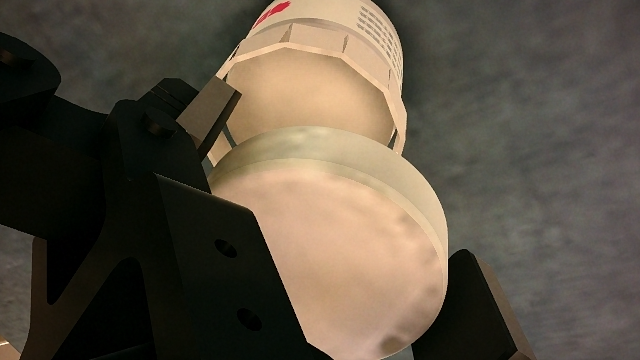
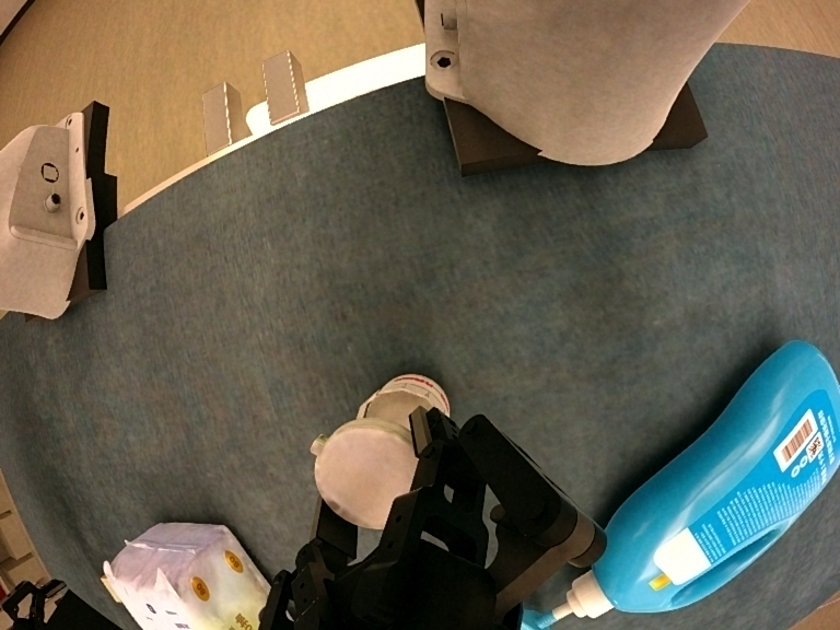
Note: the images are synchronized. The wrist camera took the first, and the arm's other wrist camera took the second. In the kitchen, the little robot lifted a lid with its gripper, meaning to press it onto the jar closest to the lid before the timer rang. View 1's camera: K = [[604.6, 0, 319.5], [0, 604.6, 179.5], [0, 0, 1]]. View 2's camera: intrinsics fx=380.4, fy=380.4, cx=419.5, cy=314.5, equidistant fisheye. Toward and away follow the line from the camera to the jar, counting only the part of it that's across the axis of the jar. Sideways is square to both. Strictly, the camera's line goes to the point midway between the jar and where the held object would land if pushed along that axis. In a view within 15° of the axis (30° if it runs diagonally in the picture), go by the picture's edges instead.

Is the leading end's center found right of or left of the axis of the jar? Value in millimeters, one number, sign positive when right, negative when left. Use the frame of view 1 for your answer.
+10

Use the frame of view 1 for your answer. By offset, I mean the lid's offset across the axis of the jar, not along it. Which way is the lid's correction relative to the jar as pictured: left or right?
Left

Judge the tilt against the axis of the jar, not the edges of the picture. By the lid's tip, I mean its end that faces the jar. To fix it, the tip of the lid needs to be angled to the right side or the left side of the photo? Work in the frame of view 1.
It needs to be angled to the left side.

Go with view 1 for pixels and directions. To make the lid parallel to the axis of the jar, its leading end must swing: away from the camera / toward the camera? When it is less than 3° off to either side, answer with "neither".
neither

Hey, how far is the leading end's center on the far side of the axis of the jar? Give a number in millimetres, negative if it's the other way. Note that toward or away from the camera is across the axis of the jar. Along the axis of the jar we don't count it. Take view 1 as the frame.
+3

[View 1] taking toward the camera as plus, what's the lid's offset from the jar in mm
-3 mm
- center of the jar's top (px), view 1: (300, 141)
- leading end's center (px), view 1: (320, 233)
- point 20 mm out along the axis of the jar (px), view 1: (284, 190)
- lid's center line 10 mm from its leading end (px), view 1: (312, 265)
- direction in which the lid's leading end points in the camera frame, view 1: [0.17, -0.56, 0.81]
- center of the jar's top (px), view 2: (400, 434)
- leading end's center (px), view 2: (376, 469)
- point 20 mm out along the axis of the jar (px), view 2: (392, 448)
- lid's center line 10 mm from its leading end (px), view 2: (372, 478)
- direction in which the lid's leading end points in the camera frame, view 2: [0.10, -0.04, 0.99]
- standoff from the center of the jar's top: 28 mm
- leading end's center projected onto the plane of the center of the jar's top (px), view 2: (388, 447)
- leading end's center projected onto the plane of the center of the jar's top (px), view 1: (336, 160)

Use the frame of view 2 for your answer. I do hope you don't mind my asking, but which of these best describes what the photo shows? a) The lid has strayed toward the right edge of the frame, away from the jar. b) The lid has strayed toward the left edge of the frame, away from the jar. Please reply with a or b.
b

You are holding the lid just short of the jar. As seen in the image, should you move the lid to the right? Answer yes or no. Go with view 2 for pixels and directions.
Yes
